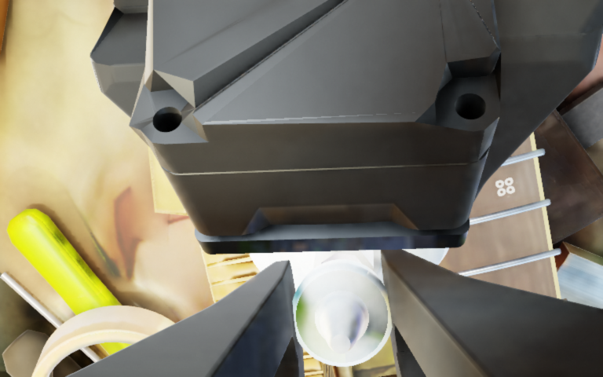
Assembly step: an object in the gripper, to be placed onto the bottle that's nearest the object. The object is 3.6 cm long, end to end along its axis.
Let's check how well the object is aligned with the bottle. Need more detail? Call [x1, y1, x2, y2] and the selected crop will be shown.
[240, 117, 500, 377]
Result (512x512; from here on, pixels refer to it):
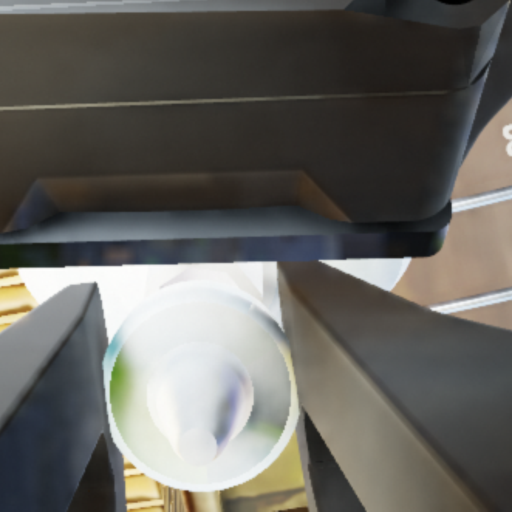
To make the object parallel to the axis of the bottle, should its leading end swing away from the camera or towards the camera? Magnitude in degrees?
23° towards
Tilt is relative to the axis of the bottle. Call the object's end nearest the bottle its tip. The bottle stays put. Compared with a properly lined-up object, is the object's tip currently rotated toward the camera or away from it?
The tip is rotated 23° away from the camera.
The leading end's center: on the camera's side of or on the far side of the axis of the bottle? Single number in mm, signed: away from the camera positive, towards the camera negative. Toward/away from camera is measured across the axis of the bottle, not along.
-2.4
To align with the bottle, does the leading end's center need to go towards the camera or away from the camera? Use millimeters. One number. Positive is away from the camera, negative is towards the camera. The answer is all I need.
2.4
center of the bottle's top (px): x=201, y=308
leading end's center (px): x=200, y=374
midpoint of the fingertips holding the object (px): x=195, y=336
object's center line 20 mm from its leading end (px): x=199, y=409
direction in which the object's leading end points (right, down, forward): [0.06, 0.04, 1.00]
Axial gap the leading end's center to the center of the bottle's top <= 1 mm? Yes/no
no
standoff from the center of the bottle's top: 16.8 mm
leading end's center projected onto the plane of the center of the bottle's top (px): x=204, y=286
